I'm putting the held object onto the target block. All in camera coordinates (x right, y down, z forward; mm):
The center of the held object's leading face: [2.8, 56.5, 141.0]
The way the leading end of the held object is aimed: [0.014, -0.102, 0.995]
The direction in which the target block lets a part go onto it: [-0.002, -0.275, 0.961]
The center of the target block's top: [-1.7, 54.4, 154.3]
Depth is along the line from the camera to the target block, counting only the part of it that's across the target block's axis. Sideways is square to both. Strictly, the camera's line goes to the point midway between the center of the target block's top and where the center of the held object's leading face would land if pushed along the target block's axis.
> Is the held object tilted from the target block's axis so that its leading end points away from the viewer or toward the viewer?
Away
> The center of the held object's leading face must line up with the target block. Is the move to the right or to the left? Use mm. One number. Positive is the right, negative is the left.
-4.4
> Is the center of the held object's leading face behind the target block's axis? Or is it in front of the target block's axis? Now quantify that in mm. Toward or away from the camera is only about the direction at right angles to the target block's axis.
1.6 mm in front
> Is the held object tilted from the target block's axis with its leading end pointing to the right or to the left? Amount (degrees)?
1 deg right
